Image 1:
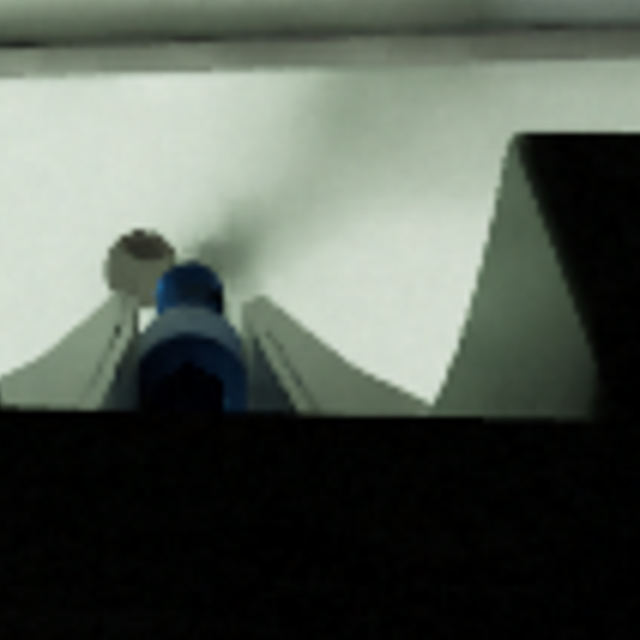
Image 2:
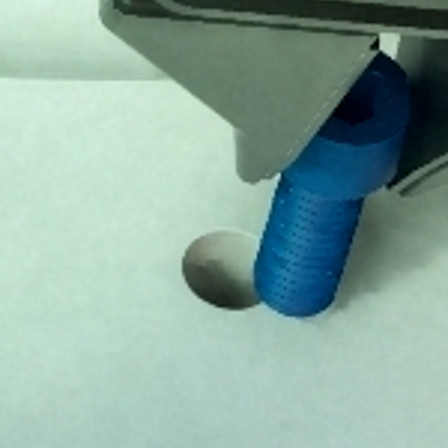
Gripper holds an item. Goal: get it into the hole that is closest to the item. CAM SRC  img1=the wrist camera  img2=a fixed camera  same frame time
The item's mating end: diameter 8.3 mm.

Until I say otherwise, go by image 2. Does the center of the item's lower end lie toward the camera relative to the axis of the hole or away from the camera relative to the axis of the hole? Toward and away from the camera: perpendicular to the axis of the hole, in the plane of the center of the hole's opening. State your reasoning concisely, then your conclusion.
Image 2: leading end at (293, 283), hole at (230, 268)
Image 1: leading end at (189, 296), hole at (142, 270)
Let g be the gap along the axis, d the offset away from image 2's camera, and s the offset to the right in image 2
s ≈ 6.1 mm
In image 2 it looks 0.0 mm out along the axis: 0.58 g + 0.81 d - 0.01 s = 0.0
In image 1 it looks 1.7 mm out along the axis: 0.37 g - 0.93 d + 0.06 s = 1.7
Solving: g = 1.4 mm, d = -0.9 mm
Answer: toward
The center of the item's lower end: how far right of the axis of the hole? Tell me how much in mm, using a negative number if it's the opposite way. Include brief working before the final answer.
Leading end at (293, 283), hole at (230, 268)
Gap along the axis ≈ 1.4 mm
Pushed straight in, it lands at (291, 291)
Its miss has a component of 64.9 px right
Scale that way ≈ 10.61 px/mm
Offset = 64.9 / 10.61 = 6.1 mm
Answer: +6.1
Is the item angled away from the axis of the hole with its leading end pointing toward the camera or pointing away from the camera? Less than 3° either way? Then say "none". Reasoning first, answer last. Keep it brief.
If it were straight, the item would be seen about 36° from end-on
It's seen about 40° from end-on
Its tail end leans 40 - 36 = 4° away from the camera, so its leading end points toward the camera
Answer: toward
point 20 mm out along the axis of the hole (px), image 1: (129, 348)
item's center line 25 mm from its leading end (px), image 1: (188, 387)
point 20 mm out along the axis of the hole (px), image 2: (259, 144)
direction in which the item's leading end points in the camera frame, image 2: [-0.11, 0.66, 0.74]
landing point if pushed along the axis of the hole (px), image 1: (190, 291)
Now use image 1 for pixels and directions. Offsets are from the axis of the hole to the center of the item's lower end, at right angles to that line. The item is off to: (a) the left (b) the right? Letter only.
b
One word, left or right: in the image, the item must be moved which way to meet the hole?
left
